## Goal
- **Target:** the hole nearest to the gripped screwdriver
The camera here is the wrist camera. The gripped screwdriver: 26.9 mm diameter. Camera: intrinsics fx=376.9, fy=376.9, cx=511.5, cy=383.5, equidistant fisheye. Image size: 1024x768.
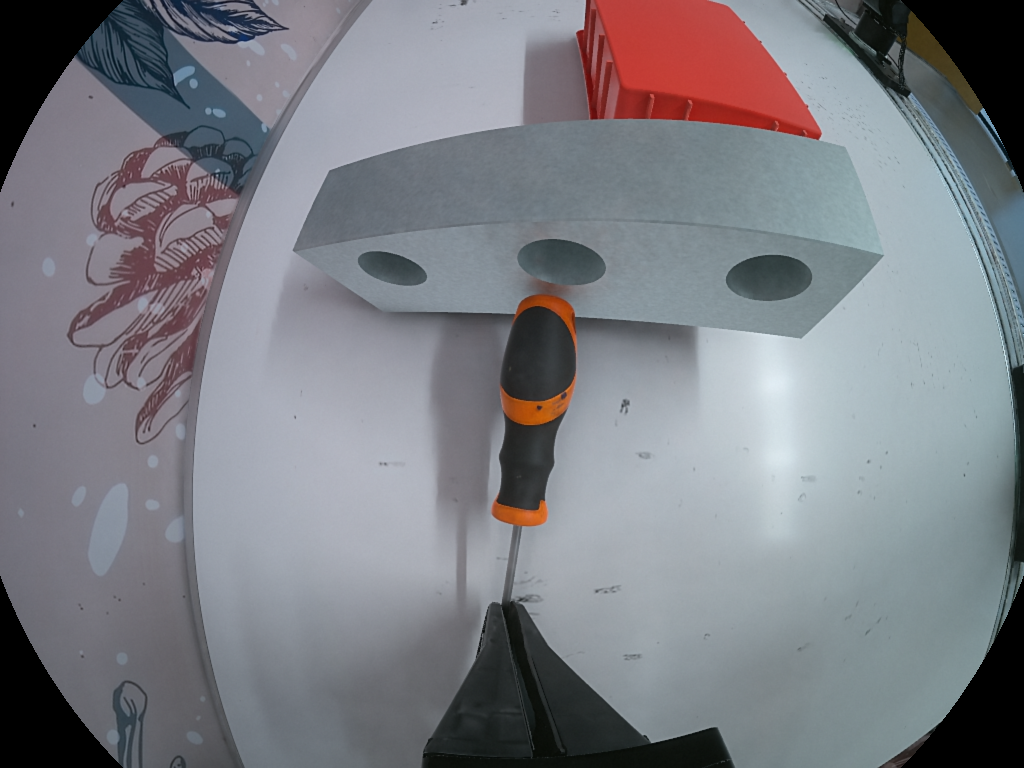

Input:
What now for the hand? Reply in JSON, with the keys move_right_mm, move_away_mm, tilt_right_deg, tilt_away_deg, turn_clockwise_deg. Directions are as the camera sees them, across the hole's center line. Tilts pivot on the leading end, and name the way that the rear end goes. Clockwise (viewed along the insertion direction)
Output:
{"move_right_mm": 2.8, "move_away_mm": -22.0, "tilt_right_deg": -1, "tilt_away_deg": -8, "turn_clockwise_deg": 0}
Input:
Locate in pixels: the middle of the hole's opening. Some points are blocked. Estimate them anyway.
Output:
[561, 264]
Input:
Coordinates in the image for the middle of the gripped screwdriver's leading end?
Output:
[548, 296]
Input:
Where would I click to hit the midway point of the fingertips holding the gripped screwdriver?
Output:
[503, 612]
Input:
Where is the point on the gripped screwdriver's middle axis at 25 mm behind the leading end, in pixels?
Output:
[539, 364]
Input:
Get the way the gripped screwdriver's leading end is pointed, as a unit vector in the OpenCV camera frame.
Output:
[0.14, -0.99, 0.05]
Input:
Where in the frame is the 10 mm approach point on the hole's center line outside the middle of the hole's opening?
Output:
[557, 292]
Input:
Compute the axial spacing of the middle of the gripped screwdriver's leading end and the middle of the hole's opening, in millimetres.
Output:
1.6
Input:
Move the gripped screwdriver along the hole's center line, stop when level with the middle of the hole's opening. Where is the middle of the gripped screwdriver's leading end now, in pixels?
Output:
[548, 292]
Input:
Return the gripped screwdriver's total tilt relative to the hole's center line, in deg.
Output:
8
